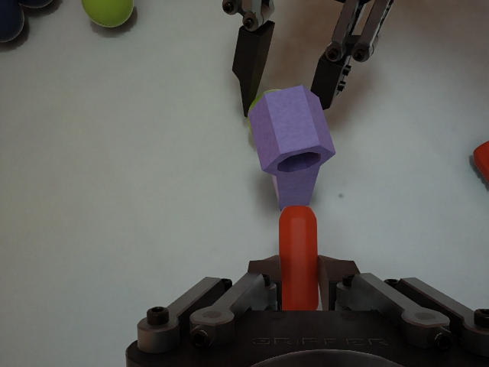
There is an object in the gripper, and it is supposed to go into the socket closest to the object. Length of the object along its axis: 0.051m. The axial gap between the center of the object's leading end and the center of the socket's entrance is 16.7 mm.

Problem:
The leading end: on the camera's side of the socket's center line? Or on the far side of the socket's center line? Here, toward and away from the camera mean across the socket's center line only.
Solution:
far side
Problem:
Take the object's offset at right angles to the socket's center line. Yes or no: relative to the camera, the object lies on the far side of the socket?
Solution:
Yes
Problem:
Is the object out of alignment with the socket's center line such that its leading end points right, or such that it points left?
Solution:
right
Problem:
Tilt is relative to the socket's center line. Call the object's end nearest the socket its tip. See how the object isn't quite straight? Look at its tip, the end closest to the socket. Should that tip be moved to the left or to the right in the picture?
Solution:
Left
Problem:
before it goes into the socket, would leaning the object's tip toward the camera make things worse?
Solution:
yes
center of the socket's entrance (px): (299, 162)
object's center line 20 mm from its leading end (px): (298, 249)
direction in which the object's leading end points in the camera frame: [0.01, -0.98, 0.20]
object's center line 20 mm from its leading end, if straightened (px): (308, 247)
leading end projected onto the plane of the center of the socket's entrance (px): (288, 175)
